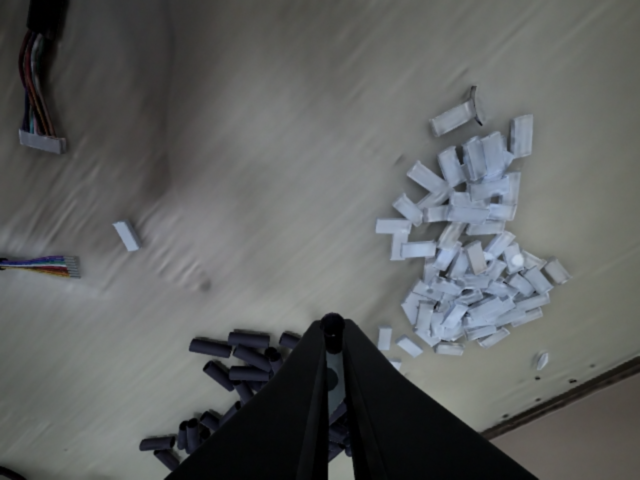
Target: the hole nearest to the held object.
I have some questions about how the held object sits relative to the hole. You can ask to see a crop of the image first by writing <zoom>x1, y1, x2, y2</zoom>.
<zoom>280, 280, 410, 410</zoom>
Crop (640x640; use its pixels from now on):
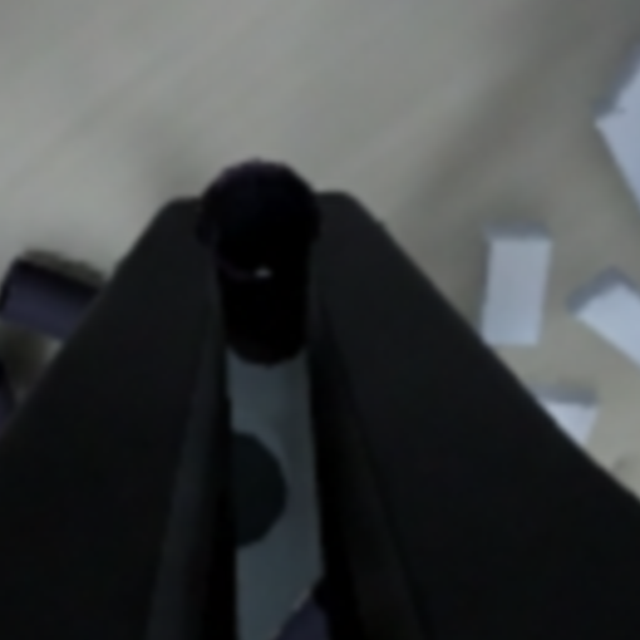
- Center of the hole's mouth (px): [224, 477]
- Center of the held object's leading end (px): [265, 313]
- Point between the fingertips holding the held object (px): [263, 285]
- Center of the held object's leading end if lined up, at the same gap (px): [221, 461]
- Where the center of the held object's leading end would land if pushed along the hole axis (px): [265, 339]
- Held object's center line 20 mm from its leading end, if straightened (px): [265, 229]
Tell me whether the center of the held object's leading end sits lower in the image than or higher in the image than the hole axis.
Higher
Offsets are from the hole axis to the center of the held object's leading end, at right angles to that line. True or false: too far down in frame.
False
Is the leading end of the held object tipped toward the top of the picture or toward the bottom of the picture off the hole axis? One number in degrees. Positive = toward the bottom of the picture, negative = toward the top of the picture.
1.1
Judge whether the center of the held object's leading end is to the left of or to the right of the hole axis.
Right
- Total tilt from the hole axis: 1.4 deg
